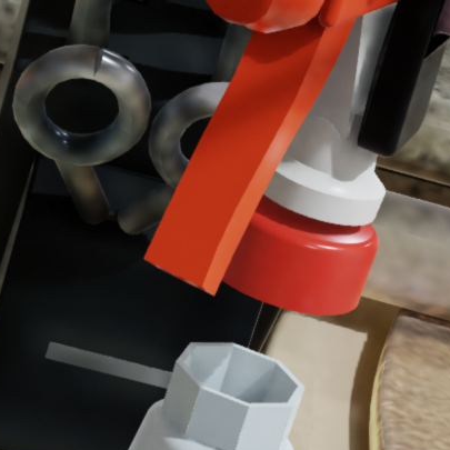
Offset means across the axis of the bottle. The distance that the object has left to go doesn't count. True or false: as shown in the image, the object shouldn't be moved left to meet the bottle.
False

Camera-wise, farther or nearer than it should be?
Nearer

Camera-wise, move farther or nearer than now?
Farther

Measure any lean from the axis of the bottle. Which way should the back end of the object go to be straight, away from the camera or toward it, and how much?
Toward the camera, 2.2 degrees.

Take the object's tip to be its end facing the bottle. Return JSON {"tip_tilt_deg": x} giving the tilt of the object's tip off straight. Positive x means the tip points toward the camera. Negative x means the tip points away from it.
{"tip_tilt_deg": 2.2}
